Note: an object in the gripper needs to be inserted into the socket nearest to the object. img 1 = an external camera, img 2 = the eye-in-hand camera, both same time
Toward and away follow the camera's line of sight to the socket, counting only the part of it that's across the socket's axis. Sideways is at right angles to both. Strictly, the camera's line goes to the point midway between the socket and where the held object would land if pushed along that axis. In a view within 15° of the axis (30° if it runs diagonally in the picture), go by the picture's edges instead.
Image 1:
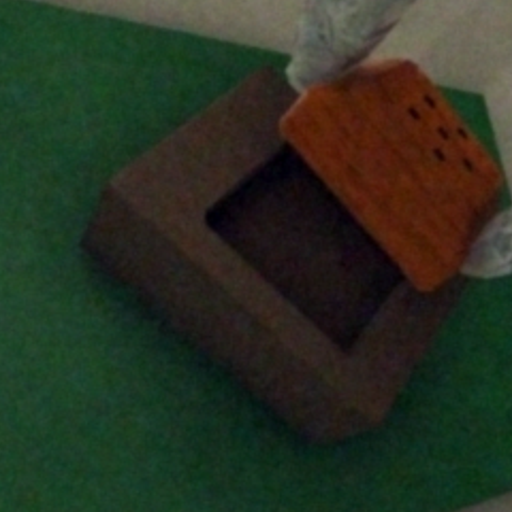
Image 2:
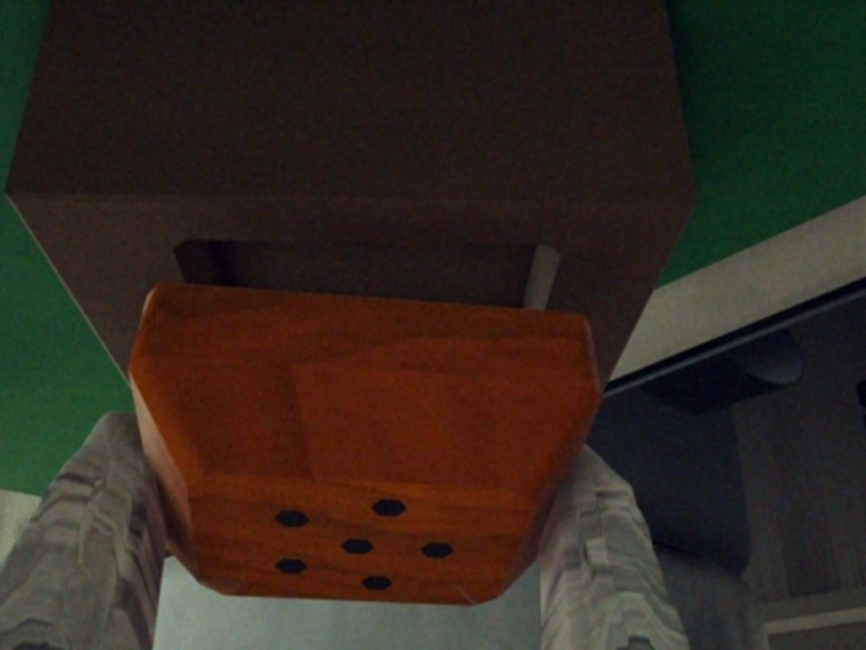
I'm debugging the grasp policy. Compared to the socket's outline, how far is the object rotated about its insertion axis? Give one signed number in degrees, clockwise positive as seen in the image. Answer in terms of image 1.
5°
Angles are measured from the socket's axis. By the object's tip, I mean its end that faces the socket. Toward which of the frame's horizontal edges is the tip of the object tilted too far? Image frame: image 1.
Toward the bottom edge
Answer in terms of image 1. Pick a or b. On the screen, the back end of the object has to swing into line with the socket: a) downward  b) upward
a
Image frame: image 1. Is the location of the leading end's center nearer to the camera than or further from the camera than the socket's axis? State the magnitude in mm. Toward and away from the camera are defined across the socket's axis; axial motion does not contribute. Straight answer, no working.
10 mm further
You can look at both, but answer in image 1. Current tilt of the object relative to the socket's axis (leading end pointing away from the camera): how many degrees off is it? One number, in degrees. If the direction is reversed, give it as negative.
-15
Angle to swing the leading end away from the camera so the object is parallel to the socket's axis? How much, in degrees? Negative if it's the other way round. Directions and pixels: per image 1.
15
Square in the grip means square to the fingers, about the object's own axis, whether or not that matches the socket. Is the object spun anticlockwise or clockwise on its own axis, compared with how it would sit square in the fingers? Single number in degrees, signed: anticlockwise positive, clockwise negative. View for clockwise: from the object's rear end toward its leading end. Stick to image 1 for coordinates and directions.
-1
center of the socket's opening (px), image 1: (326, 242)
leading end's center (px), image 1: (383, 187)
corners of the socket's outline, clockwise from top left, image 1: (198, 217), (298, 127), (427, 262), (355, 362)
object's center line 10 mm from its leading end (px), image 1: (413, 160)
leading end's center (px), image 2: (364, 395)
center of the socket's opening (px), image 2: (371, 316)
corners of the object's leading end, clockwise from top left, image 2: (154, 271), (587, 303), (522, 488), (182, 470)
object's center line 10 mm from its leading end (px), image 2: (360, 470)
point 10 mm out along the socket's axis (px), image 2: (369, 387)
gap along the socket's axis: 15 mm
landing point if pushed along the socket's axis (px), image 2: (368, 276)
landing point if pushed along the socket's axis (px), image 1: (349, 216)
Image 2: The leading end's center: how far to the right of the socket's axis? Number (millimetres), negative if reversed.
-1
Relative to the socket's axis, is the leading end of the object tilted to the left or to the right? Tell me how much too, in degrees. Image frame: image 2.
1° right
